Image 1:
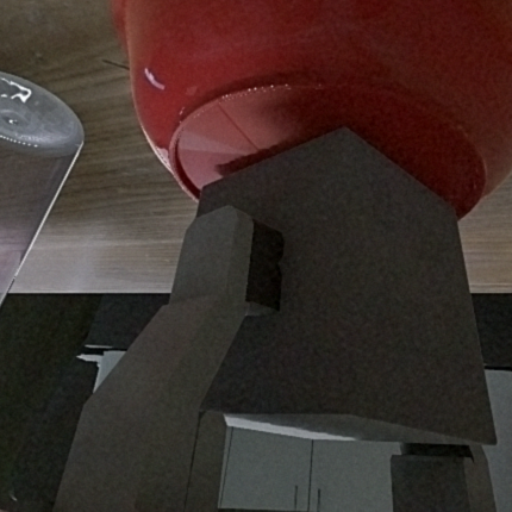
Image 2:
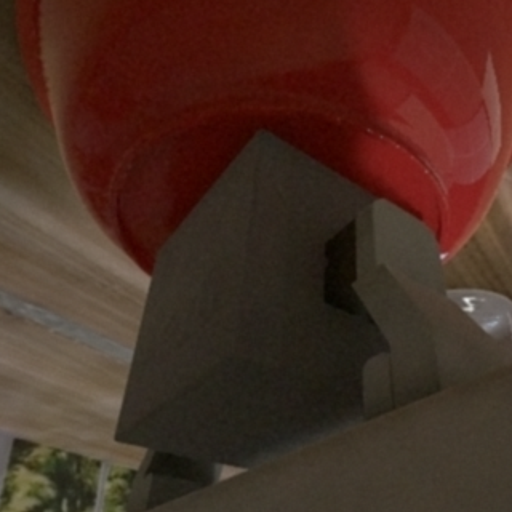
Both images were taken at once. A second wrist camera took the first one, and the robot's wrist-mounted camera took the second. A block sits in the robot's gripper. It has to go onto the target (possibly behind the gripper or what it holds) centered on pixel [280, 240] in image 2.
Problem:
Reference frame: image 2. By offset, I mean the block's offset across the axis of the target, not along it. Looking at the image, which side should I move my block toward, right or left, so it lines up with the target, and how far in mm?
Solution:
Left, 3 mm
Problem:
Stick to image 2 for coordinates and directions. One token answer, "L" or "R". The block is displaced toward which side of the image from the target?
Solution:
R
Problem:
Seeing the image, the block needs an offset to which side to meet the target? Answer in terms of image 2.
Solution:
The left
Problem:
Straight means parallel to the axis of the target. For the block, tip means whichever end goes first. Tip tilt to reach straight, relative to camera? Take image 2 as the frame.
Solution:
2.8° toward the camera.
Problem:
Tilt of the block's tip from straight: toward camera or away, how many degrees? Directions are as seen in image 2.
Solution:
Away, 2.8°
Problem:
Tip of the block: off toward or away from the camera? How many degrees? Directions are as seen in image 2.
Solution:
Away, 2.8°
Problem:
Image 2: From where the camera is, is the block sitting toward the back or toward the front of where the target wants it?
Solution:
front
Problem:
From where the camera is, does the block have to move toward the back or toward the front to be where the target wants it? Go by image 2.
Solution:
back
